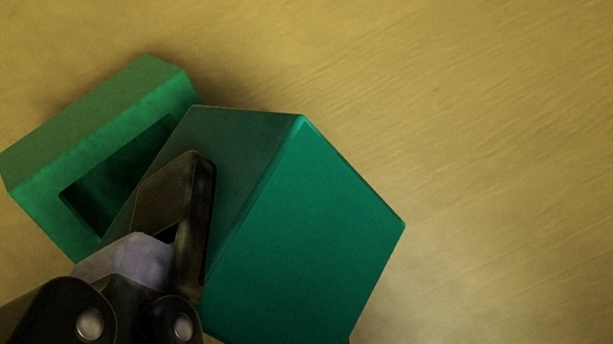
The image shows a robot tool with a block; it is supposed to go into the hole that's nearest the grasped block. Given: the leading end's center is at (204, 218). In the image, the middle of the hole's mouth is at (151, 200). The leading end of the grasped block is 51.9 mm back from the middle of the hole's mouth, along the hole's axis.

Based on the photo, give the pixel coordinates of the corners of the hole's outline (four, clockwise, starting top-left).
(56, 194), (170, 111), (228, 205), (133, 282)
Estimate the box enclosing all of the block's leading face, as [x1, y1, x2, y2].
[90, 102, 292, 321]
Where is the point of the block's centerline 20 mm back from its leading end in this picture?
(241, 234)
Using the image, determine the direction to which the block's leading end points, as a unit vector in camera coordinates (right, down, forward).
[-0.59, -0.15, 0.79]
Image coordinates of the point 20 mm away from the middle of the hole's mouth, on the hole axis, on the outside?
(170, 220)
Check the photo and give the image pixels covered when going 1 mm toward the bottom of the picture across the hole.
2.3
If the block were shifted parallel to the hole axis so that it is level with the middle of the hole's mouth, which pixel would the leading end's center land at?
(145, 165)
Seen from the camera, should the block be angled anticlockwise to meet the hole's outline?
No
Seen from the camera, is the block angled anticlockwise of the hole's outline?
Yes
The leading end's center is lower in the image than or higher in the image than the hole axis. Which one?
higher
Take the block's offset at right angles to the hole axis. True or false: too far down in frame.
False
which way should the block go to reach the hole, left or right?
right
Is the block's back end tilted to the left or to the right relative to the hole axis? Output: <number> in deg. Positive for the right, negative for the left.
+6
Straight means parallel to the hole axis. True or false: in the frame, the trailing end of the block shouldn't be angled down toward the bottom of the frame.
False
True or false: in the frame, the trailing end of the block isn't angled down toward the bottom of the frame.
True
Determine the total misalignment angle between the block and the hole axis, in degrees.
11
